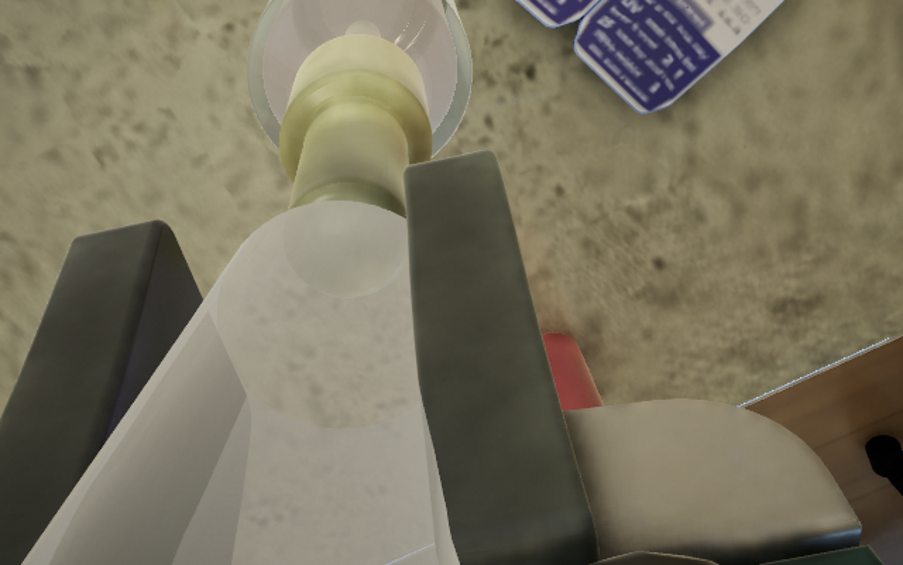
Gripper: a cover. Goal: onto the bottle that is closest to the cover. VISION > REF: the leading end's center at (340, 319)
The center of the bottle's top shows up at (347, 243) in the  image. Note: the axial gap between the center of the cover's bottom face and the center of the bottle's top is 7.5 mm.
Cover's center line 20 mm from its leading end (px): (311, 427)
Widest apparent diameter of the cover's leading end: 246 px
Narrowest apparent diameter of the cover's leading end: 226 px
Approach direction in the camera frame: [-0.07, -0.46, 0.89]
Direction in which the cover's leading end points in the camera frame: [-0.01, -0.33, 0.95]
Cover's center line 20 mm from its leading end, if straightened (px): (331, 464)
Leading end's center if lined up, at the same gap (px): (345, 281)
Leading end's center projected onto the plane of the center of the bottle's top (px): (342, 279)
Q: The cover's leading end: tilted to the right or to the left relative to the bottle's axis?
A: Right
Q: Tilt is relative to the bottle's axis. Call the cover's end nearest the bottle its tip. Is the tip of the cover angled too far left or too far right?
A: Too far right
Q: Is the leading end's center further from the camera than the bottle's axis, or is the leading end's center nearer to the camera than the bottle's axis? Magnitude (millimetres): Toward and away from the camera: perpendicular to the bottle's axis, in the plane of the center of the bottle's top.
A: Further, 4 mm
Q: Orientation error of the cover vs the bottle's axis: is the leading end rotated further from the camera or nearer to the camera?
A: Further
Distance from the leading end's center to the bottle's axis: 4 mm
